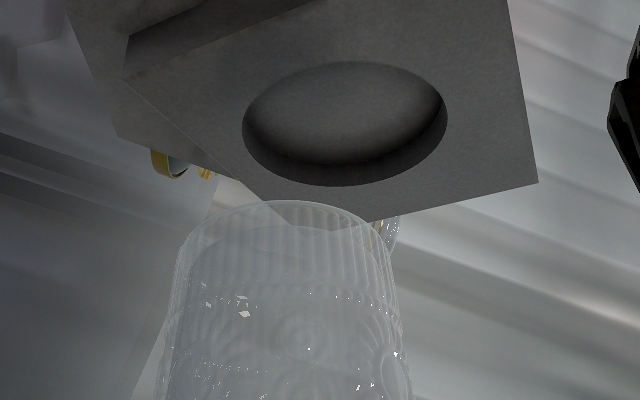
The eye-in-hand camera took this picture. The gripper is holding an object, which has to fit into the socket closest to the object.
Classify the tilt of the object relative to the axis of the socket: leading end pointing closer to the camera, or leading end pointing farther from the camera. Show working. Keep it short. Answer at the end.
Leading end at (284,251)
30 mm back along its center line: (285,334)
If it were straight, that would be at (284,337)
The difference has a component of 2.6 px closer to the camera
At about 0.86 px/mm, that's 2.6 / 0.86 = 3.0 mm
Its back end leans asin(3.0 / 30) = 6° that way, so its leading end points farther from the camera
So: farther
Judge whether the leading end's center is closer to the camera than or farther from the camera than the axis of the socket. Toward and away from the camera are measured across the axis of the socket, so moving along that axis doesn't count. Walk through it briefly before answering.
Leading end at (284,251), socket at (344,134)
Gap along the axis ≈ 37.8 mm
Pushed straight in, it lands at (284,161)
Its miss has a component of 24.7 px farther from the camera
Scale that way ≈ 1.56 px/mm
Offset = 24.7 / 1.56 = 15.8 mm
So: farther
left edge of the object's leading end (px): (189,256)
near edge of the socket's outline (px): (348,60)
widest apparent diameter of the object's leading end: 193 px
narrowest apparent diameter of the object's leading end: 97 px
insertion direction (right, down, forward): [-0.04, -0.87, 0.49]
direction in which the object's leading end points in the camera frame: [-0.04, -0.82, 0.58]
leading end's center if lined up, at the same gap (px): (351,228)
